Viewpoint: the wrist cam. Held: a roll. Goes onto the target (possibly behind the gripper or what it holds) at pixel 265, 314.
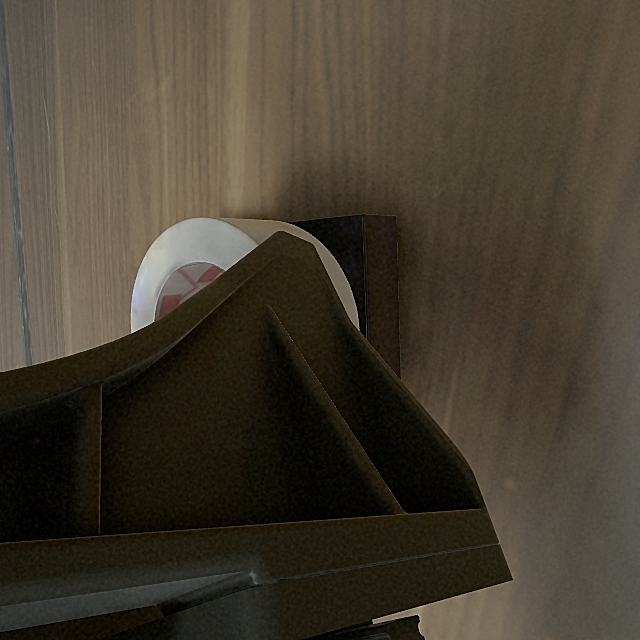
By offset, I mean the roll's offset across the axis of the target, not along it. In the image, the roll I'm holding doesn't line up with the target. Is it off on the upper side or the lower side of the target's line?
lower

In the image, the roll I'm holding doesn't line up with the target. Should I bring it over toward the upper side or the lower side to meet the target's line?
upper

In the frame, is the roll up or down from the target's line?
It's down from the line in the frame.

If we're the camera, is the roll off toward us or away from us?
toward us

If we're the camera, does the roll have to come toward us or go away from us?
away from us

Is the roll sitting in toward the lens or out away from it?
in

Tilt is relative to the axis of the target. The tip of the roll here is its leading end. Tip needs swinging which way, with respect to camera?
Toward the camera.
